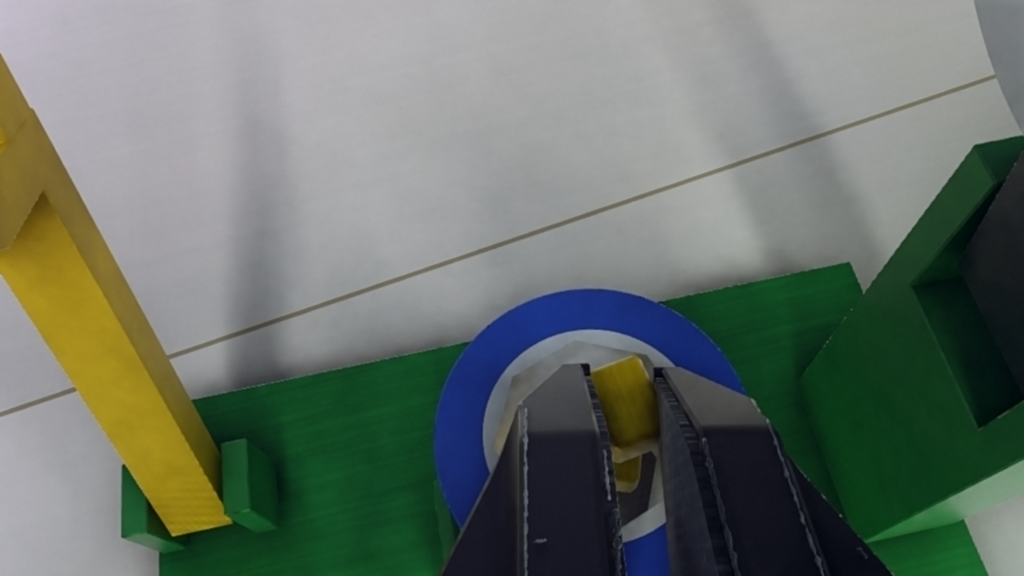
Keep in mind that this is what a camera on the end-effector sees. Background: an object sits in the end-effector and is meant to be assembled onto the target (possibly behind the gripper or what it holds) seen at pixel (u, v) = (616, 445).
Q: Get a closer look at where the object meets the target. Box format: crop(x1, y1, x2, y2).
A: crop(500, 356, 720, 576)
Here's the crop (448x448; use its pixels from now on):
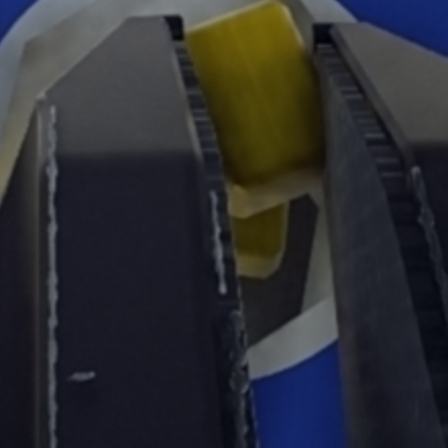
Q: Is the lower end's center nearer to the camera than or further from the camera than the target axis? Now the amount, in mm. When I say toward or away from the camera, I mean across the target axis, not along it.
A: Nearer, 2.2 mm
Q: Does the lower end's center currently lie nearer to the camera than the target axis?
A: Yes
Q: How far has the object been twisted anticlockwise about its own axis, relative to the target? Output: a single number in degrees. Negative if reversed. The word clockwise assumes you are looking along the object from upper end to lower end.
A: 29
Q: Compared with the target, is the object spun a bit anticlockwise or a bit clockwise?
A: anticlockwise
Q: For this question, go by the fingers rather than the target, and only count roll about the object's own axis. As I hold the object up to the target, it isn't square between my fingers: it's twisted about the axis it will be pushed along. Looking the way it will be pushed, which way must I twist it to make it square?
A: Clockwise
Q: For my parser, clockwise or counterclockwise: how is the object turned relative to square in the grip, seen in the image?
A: counterclockwise
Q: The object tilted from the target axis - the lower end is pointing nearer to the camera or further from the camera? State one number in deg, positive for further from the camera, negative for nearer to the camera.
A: 0
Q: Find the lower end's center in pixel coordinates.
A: (250, 128)
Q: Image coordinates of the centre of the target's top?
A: (238, 181)
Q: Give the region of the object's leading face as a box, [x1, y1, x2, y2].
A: [161, 33, 342, 227]
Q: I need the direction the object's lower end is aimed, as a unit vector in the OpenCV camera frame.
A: [0.05, 0.44, 0.89]
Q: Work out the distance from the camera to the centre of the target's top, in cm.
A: 13.3 cm
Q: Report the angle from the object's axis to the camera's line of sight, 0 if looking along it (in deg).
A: 18°
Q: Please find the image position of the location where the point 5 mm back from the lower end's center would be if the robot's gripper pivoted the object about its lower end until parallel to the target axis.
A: (255, 104)
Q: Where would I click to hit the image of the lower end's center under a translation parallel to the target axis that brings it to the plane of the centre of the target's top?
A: (232, 208)
